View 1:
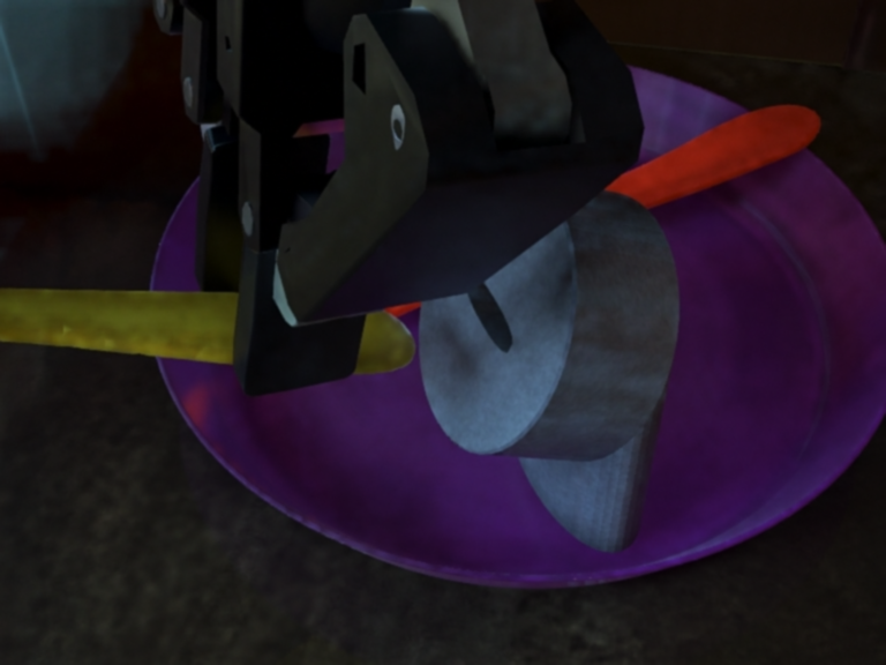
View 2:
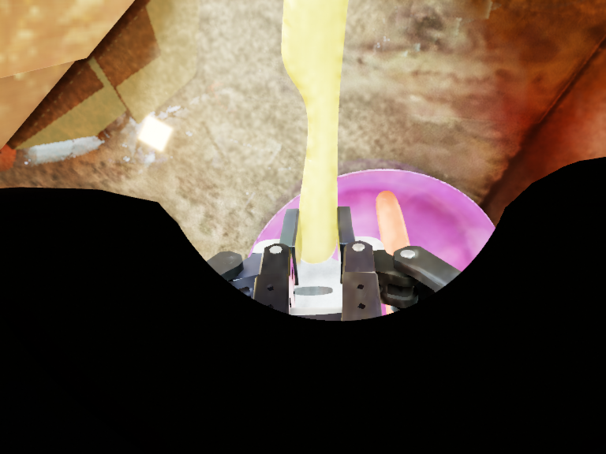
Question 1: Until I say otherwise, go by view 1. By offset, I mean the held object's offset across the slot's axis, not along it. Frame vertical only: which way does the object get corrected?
Toward the top
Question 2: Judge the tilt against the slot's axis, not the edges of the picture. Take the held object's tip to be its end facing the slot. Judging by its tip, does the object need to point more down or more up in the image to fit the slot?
down
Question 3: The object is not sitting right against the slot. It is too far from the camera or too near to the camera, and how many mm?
Too far from the camera, by 7 mm.
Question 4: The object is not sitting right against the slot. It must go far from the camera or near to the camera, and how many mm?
Near to the camera, by 7 mm.
